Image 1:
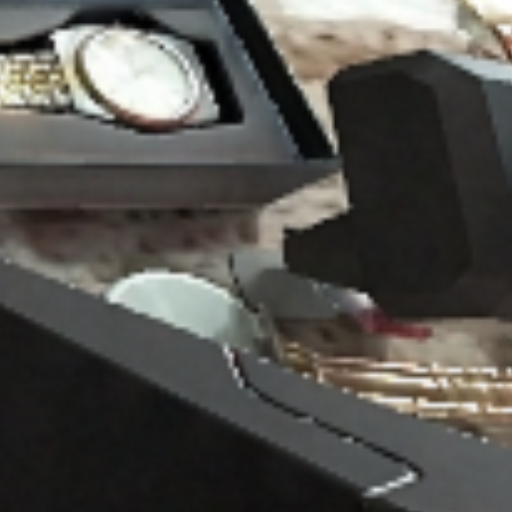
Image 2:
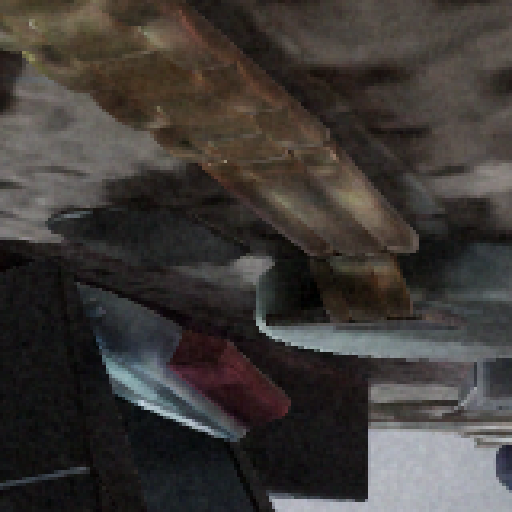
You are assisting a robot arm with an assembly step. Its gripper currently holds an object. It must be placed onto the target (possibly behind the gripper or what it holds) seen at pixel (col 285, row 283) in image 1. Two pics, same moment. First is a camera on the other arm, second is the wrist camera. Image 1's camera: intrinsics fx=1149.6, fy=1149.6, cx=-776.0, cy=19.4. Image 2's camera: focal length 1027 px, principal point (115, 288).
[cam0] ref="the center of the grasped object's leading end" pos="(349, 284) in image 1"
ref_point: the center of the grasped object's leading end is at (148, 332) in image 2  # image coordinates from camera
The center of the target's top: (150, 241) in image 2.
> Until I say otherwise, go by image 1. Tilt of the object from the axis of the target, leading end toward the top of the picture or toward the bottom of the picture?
down
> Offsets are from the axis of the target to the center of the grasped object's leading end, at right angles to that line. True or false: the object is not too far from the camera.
False
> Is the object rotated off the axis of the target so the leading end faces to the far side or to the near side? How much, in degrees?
near side, 19°
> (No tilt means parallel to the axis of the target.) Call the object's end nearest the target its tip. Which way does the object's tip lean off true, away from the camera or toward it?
Toward
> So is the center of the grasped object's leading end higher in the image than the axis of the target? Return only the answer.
no
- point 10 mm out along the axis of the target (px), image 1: (309, 274)
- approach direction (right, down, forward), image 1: [0.02, 0.50, 0.87]
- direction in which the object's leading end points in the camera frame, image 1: [-0.22, 0.73, 0.65]
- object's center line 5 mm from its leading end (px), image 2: (132, 364)
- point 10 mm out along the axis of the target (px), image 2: (146, 308)
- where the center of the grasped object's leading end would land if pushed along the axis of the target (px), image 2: (154, 228)
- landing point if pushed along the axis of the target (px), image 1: (310, 298)
